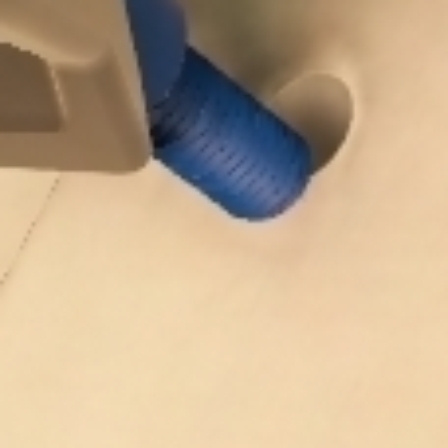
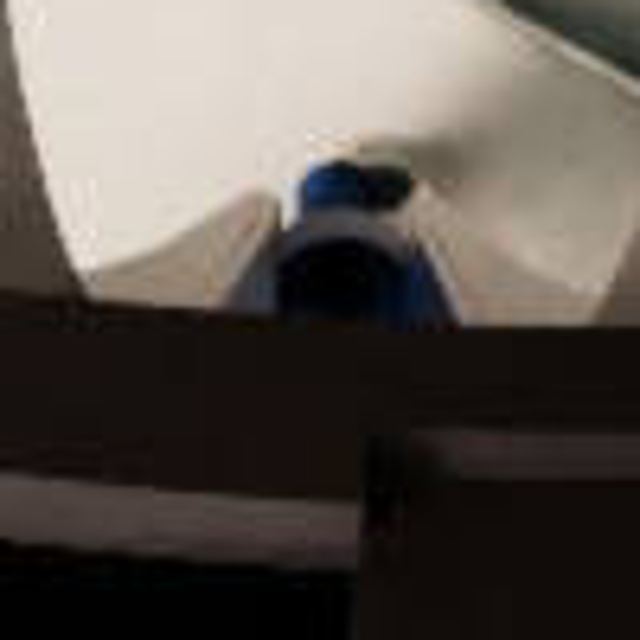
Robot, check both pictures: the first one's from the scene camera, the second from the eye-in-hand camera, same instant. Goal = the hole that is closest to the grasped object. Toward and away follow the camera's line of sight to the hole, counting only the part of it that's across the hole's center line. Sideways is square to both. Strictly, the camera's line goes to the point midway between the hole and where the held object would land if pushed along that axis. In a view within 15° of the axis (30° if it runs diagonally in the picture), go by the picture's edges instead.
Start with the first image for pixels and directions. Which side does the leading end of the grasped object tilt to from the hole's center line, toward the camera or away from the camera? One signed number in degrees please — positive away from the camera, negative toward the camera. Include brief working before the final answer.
If it were straight, the grasped object would be seen about 46° from end-on
It's seen about 42° from end-on
Its rear end leans 46 - 42 = 4° toward the camera, so its leading end points away from the camera
So: 4
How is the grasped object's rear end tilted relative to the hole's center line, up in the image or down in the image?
Up
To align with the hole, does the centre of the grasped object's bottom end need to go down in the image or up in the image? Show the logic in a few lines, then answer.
Leading end at [266, 175], hole at [302, 126]
Gap along the axis ≈ 1.6 mm
Pushed straight in, it lands at [279, 184]
Its miss has a component of 60.4 px down in the image
Scale that way ≈ 13.33 px/mm
Offset = 60.4 / 13.33 = 4.5 mm
So: Up
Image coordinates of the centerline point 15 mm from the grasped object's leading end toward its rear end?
[155, 89]
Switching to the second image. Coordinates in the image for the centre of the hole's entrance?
[382, 208]
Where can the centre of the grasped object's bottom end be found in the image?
[337, 195]
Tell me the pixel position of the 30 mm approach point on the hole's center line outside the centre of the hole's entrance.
[403, 301]
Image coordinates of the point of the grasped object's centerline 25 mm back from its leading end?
[341, 292]
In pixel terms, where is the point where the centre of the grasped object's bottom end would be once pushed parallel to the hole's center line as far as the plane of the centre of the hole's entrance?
[336, 191]
